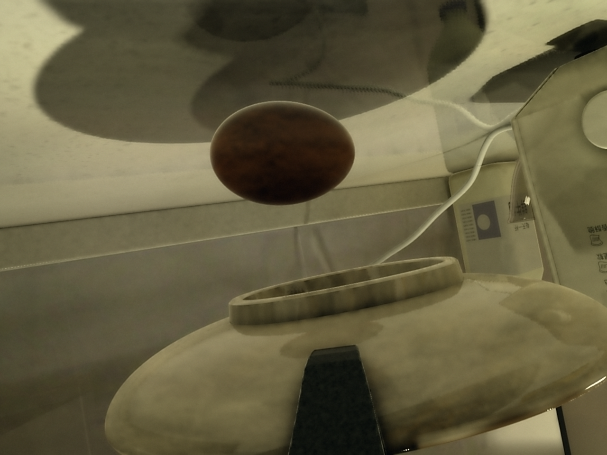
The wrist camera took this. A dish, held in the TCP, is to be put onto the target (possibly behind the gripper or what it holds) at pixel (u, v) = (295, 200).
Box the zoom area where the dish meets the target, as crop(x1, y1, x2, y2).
crop(130, 110, 440, 420)
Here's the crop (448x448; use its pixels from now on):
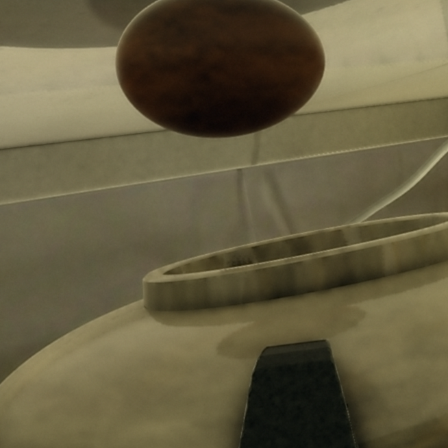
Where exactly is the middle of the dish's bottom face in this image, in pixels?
(307, 240)
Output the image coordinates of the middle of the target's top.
(239, 130)
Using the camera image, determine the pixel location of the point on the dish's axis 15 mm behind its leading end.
(318, 297)
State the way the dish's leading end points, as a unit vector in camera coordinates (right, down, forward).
[-0.19, -0.98, 0.04]
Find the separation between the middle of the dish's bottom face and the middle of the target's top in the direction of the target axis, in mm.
33
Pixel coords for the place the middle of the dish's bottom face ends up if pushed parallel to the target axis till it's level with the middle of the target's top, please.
(284, 117)
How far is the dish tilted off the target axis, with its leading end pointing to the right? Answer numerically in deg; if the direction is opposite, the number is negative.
-1
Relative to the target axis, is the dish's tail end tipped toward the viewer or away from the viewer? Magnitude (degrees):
0°
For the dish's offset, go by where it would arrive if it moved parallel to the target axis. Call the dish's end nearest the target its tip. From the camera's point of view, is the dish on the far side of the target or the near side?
The near side
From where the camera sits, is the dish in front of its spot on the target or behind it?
in front
